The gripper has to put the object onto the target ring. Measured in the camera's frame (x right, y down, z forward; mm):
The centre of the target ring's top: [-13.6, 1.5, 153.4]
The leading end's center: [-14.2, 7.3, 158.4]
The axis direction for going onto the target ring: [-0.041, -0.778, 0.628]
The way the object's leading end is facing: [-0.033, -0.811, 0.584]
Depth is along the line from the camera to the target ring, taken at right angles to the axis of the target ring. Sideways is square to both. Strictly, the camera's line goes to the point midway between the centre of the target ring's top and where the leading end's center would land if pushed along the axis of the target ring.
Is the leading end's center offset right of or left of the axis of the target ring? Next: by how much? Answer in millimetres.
0 mm
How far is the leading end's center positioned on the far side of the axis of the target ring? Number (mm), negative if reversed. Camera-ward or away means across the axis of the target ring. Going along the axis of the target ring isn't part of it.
+8
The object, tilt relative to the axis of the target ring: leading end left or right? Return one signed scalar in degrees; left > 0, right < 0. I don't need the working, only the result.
0
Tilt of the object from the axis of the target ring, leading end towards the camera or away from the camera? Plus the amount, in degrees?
towards, 3°
